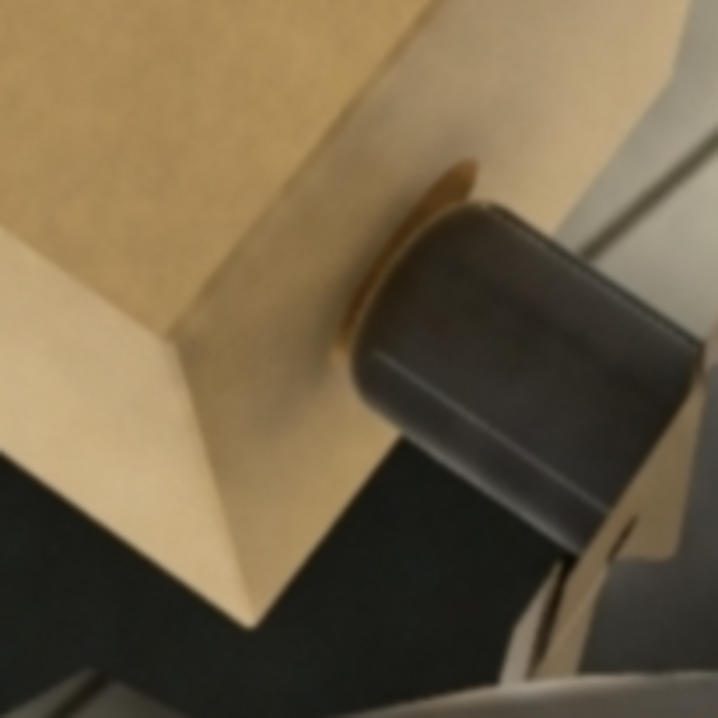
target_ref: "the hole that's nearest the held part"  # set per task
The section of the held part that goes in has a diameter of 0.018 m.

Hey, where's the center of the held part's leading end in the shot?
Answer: x=397, y=281

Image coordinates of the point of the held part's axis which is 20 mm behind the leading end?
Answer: x=620, y=433

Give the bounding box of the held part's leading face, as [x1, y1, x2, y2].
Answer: [333, 189, 461, 372]

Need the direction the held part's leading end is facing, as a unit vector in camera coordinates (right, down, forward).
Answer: [-0.82, -0.57, 0.11]

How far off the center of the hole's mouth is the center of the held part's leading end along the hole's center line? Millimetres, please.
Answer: 1 mm

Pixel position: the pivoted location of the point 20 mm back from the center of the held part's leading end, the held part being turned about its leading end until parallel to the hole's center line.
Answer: x=619, y=436

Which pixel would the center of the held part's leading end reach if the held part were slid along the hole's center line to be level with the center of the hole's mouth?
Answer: x=383, y=271

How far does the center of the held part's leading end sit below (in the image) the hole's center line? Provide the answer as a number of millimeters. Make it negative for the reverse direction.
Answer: 2

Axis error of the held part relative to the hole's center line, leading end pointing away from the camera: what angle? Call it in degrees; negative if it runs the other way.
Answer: 1.2

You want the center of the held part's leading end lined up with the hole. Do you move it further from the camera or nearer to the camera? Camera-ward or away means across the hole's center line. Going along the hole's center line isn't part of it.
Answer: further

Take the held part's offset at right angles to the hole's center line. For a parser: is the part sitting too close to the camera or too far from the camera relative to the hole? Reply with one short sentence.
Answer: It is too close to the camera.
